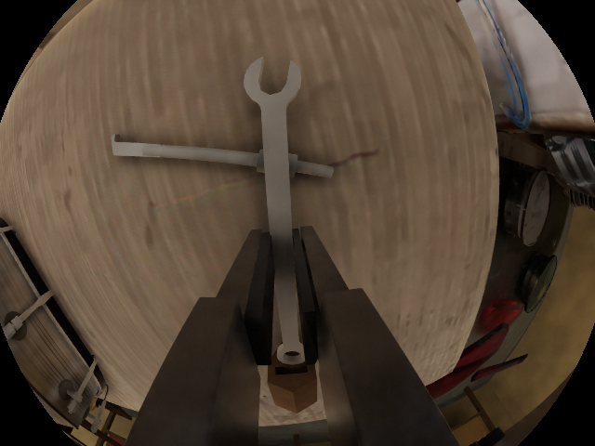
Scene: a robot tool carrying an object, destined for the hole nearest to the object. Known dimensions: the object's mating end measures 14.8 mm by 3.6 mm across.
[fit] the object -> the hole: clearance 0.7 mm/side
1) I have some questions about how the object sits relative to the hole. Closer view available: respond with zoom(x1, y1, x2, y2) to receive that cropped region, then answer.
zoom(220, 280, 340, 400)
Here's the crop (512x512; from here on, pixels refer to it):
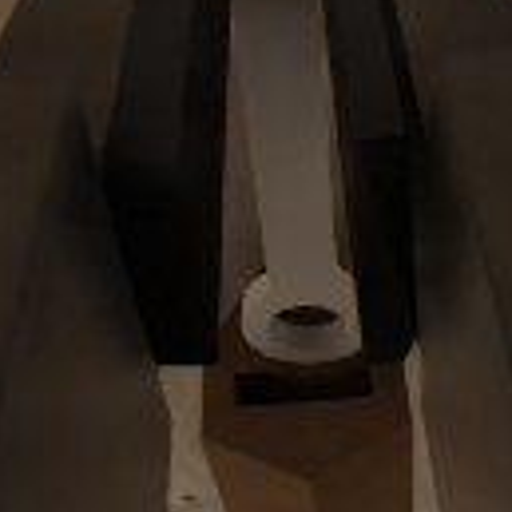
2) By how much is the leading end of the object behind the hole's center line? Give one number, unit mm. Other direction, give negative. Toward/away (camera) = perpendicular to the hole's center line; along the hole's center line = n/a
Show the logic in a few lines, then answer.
Leading end at [311, 351], hole at [302, 385]
Gap along the axis ≈ 2.1 mm
Pushed straight in, it lands at [312, 361]
Its miss has a component of 22.9 px away from the viewer
Scale that way ≈ 6.49 px/mm
Offset = 22.9 / 6.49 = 3.5 mm
Answer: 3.5
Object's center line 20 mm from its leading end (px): [299, 248]
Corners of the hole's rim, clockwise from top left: [233, 373], [369, 362], [374, 395], [233, 406]
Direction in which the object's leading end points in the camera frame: [0.05, 0.95, 0.32]
